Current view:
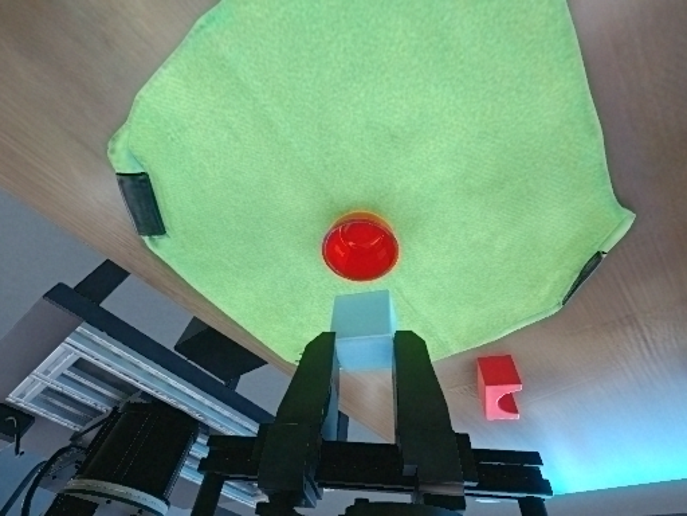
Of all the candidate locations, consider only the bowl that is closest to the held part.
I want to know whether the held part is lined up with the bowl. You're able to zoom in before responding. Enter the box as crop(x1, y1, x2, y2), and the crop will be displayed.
crop(220, 140, 510, 430)
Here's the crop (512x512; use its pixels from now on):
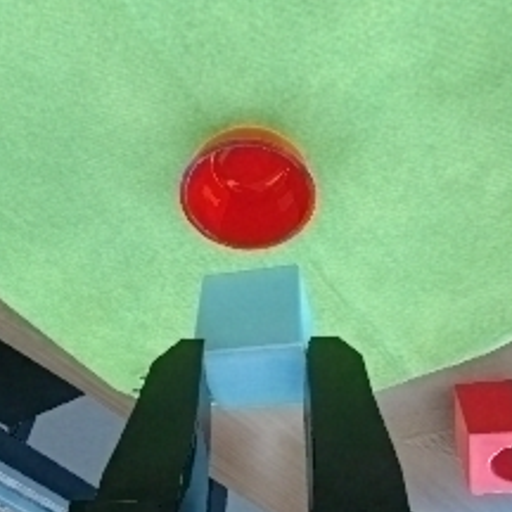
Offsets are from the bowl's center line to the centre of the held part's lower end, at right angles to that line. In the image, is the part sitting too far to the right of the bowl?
Yes
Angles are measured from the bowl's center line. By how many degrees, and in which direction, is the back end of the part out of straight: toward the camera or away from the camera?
4°, away from the camera
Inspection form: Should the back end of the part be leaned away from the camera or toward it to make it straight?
The back end should be leaned 4° toward the camera.
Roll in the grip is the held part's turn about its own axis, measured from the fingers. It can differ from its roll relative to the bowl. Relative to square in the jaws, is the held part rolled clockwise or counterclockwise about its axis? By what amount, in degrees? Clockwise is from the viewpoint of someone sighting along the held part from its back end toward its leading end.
counterclockwise, 10°
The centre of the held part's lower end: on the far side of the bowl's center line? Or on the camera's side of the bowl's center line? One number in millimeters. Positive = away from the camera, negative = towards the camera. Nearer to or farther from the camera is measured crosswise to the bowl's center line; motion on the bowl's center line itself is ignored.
-8.4
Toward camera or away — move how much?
8.4 mm away from the camera.
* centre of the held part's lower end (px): (259, 298)
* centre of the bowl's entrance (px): (246, 199)
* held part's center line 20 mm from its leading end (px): (257, 366)
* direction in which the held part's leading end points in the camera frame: [0.08, -0.65, 0.75]
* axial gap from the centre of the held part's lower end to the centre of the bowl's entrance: 54.1 mm
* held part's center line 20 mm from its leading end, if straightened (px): (255, 363)
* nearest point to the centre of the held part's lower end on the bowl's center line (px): (235, 318)
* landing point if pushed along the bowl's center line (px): (265, 180)
